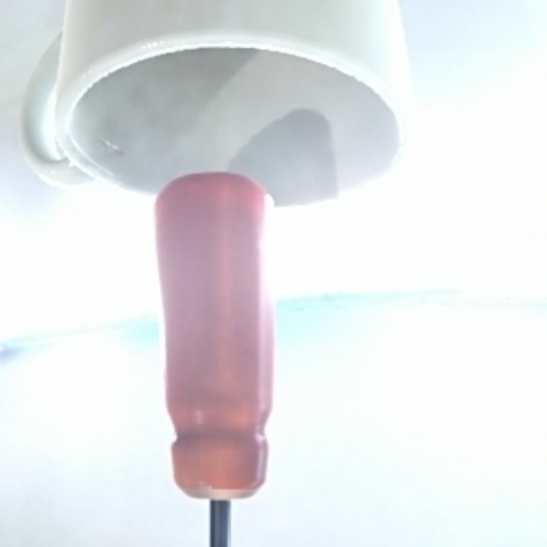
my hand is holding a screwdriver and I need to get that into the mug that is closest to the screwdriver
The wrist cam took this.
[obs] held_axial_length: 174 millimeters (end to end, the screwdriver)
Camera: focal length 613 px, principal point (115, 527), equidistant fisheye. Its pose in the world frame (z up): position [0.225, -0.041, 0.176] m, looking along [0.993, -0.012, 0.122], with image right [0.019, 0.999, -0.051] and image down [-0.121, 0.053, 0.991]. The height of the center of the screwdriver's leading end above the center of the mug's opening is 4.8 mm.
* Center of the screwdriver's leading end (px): (211, 191)
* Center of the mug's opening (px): (235, 144)
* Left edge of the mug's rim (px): (71, 145)
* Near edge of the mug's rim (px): (238, 46)
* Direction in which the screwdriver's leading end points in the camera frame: [-0.02, -0.99, -0.12]
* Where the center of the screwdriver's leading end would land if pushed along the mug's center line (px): (212, 176)
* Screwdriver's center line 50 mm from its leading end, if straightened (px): (206, 361)
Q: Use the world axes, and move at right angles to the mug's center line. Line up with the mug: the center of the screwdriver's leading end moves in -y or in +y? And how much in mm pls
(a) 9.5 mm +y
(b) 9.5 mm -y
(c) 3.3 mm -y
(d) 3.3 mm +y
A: d
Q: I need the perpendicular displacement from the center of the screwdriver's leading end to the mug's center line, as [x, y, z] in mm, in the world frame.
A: [-20.9, 3.3, 0.0]
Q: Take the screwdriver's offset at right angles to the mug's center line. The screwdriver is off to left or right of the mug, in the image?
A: Left
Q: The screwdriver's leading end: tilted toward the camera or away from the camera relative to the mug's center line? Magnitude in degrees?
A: Toward, 1°
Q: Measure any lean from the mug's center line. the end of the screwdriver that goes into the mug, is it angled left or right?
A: left
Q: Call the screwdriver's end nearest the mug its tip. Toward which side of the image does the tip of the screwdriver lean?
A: Left
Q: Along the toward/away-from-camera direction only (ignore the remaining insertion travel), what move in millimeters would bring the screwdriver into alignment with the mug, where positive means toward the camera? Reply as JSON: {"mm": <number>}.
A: {"mm": 20.2}
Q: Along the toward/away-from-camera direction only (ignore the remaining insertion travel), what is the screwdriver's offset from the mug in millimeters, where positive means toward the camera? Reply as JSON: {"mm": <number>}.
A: {"mm": -20.2}
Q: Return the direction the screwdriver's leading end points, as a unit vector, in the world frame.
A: [0.00, -0.07, -1.00]
